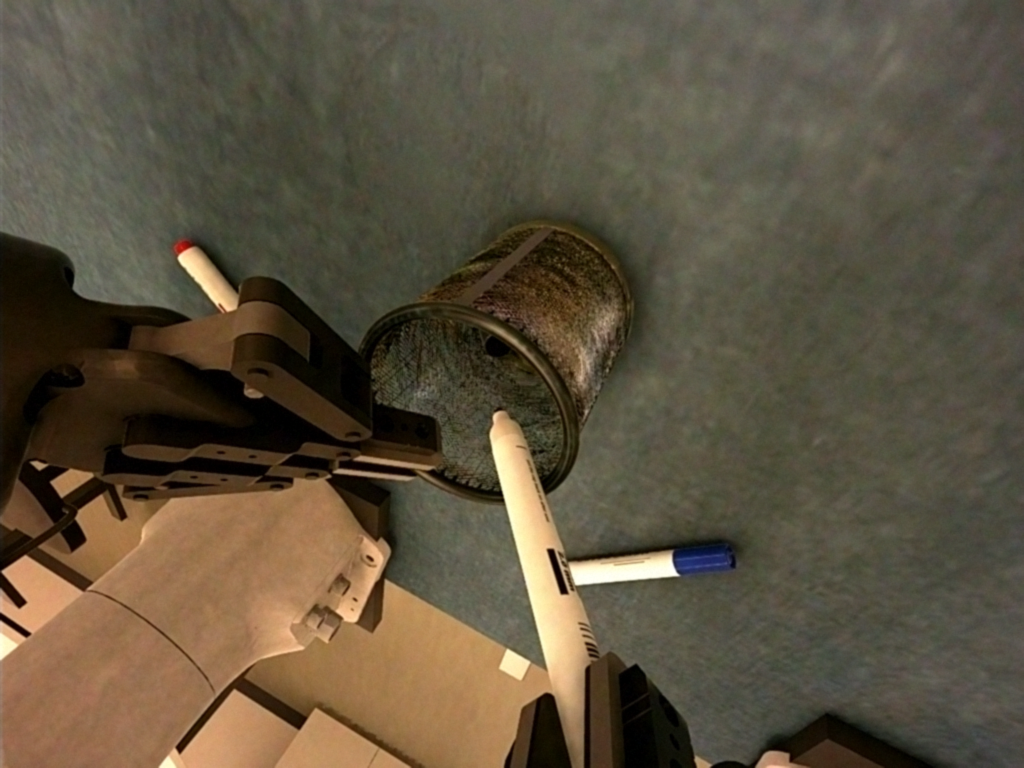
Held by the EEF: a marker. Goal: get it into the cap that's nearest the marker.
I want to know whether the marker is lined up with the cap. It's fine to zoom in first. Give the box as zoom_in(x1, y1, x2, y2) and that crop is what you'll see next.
zoom_in(380, 260, 580, 460)
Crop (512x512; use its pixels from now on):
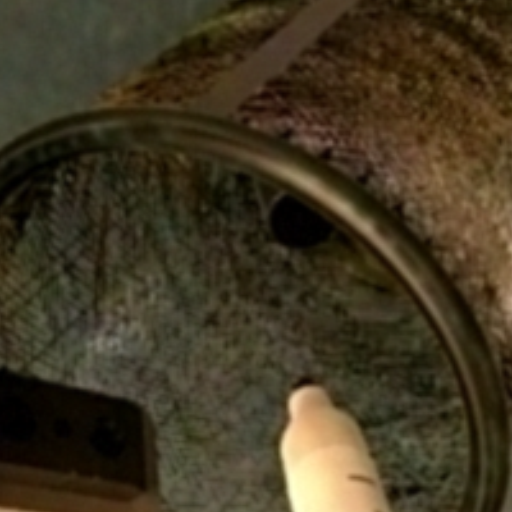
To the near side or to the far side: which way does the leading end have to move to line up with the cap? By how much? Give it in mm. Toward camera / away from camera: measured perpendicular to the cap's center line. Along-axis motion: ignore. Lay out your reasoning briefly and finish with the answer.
Leading end at (302, 380), cap at (304, 218)
Gap along the axis ≈ 34.2 mm
Pushed straight in, it lands at (273, 272)
Its miss has a component of 43.2 px to the far side
Scale that way ≈ 4.55 px/mm
Offset = 43.2 / 4.55 = 9.5 mm
Final answer: 9.5 mm to the near side
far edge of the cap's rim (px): (312, 247)
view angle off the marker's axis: 37°
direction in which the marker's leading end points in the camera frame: [-0.19, -0.54, 0.82]
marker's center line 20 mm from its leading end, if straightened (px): (323, 457)
